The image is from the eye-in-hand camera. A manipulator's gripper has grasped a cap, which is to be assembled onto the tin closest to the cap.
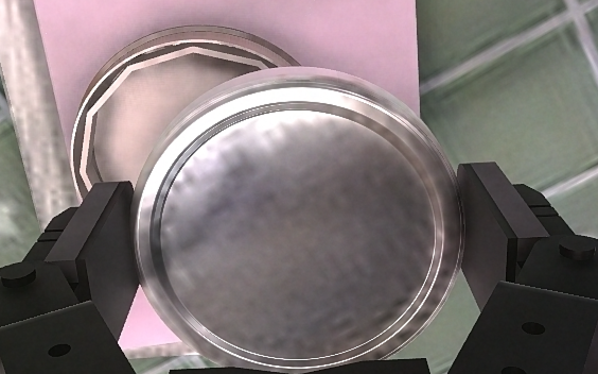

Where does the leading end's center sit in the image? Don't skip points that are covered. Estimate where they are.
(296, 224)
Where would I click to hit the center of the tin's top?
(203, 169)
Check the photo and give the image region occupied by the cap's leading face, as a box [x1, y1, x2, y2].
[136, 65, 457, 361]
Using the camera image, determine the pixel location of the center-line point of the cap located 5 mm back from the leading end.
(296, 234)
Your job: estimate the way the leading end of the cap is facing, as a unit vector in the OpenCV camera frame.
[0.01, -0.34, 0.94]
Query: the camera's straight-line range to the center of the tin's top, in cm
18.2 cm
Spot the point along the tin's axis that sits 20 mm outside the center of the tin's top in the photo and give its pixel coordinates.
(194, 208)
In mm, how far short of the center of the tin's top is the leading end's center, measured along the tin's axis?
28 mm
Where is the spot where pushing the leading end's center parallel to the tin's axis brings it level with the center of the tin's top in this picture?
(294, 168)
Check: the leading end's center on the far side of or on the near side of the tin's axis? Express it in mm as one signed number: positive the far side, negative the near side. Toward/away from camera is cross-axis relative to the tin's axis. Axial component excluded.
-3
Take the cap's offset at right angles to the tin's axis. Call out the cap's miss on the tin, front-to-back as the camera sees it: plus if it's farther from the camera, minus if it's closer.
-3 mm
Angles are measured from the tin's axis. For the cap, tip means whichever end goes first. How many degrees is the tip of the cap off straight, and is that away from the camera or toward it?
4.7°, away from the camera
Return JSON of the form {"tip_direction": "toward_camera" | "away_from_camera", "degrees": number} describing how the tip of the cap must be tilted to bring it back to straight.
{"tip_direction": "toward_camera", "degrees": 4.7}
